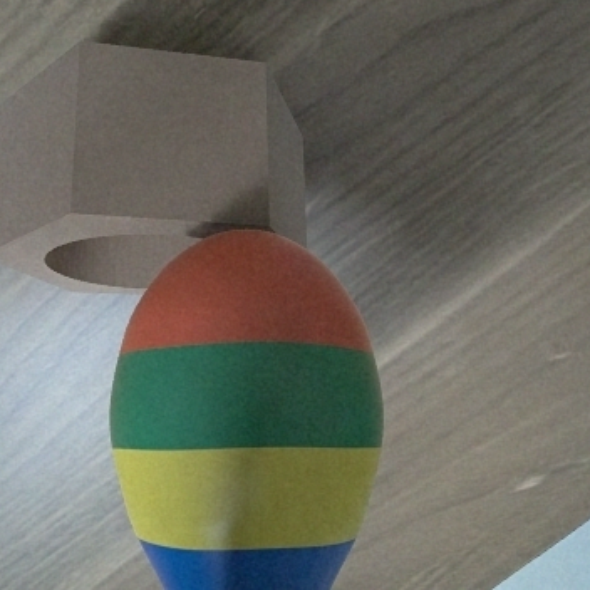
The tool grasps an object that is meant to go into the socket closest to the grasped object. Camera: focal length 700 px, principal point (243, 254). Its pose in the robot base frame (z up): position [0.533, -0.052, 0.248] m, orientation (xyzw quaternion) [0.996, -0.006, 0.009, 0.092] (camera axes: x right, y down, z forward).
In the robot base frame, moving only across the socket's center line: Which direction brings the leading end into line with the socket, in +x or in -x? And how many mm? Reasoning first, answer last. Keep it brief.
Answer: Move right ≈ -22.5 mm, along [1.00, -0.03, -0.05]
Move away from the camera ≈ 30.2 mm, along [-0.05, -0.44, -0.90]
x: -22.5 × 1.0 + 30.2 × -0.05 = -24.0 mm
=> 24.0 mm -x
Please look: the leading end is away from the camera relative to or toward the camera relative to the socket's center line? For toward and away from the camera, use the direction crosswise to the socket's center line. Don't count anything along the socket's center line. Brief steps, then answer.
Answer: Leading end at (245, 234), socket at (153, 265)
Gap along the axis ≈ 0.4 mm
Pushed straight in, it lands at (245, 232)
Its miss has a component of 33.6 px toward the camera
Scale that way ≈ 1.11 px/mm
Offset = 33.6 / 1.11 = 30.3 mm
=> Toward
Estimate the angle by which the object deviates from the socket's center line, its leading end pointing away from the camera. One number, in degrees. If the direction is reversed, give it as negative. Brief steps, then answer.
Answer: If it were straight, the object would be seen about 73° from end-on
It's seen about 72° from end-on
Its tail end leans 73 - 72 = 1° toward the camera, so its leading end points away from the camera
=> 1
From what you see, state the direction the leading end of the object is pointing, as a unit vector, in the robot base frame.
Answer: [0.01, 0.89, -0.46]
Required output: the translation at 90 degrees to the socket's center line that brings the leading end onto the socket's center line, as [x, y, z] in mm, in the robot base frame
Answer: [-24.1, -12.7, -26.0]
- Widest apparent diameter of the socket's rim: 214 px
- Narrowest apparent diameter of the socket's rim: 54 px
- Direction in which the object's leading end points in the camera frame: [-0.01, -0.96, 0.29]
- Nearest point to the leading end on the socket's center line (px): (153, 267)
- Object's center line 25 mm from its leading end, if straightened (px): (246, 343)
